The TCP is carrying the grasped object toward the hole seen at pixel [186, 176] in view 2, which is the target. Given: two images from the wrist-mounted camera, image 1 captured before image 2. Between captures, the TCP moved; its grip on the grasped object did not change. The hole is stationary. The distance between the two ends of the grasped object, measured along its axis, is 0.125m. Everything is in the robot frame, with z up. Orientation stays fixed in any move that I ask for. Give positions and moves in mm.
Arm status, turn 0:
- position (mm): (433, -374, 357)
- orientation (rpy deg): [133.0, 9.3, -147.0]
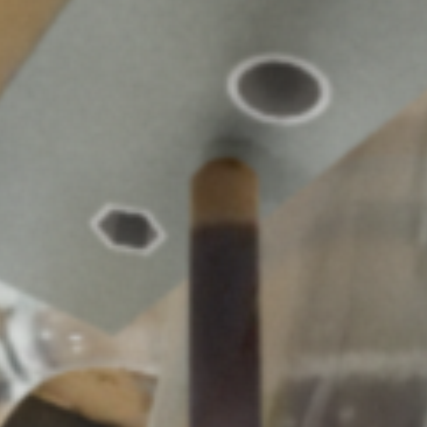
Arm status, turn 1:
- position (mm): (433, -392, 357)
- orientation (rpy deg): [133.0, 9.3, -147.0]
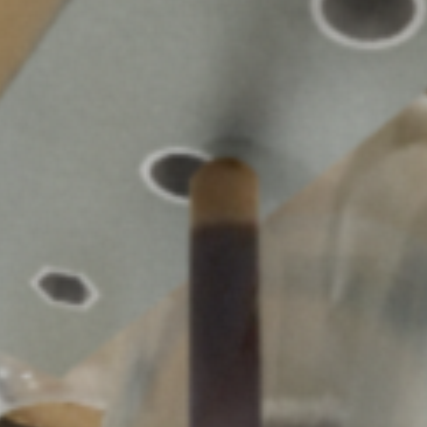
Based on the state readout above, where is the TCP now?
(433, -392, 357)

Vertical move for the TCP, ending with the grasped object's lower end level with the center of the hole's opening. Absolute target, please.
(433, -392, 354)

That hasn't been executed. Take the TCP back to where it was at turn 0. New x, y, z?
(433, -374, 357)
